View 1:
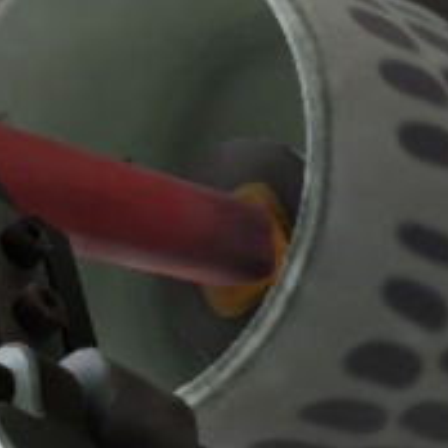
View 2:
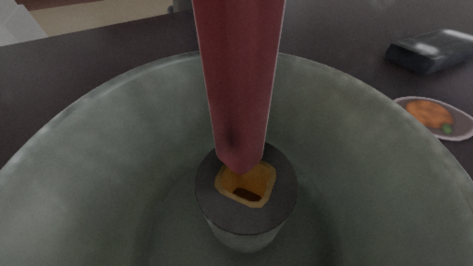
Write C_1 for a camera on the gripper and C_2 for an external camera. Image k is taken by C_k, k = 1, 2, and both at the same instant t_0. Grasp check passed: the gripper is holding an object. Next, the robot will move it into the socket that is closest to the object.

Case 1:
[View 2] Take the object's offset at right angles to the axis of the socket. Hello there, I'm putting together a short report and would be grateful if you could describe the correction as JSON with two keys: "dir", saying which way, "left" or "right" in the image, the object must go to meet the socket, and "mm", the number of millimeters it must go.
{"dir": "right", "mm": 2.7}
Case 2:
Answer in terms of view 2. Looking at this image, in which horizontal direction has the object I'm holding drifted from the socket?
To the left.
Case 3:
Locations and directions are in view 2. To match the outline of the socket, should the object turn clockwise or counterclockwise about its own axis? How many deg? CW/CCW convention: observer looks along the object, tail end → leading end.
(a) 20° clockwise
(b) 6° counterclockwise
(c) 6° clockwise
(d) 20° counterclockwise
d
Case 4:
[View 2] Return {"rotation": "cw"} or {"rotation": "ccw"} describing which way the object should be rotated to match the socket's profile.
{"rotation": "ccw"}
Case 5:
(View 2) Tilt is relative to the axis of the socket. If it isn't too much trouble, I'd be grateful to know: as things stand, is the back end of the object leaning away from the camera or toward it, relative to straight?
Away
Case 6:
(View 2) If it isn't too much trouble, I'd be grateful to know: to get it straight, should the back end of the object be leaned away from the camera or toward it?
Toward
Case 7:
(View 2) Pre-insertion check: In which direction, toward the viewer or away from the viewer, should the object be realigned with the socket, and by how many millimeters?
Toward the viewer, 5.1 mm
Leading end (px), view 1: (235, 243)
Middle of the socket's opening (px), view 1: (241, 248)
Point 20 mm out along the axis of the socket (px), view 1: (178, 227)
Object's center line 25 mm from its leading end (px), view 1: (155, 222)
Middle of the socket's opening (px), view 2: (245, 177)
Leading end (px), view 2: (239, 154)
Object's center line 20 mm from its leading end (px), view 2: (238, 116)
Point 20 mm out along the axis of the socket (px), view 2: (246, 150)
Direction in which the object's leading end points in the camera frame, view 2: [0.02, 0.69, 0.72]
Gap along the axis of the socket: 9.9 mm
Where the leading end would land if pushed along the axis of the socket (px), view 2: (239, 166)
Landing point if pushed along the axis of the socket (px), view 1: (266, 253)
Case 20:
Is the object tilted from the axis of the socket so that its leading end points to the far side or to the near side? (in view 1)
Far side
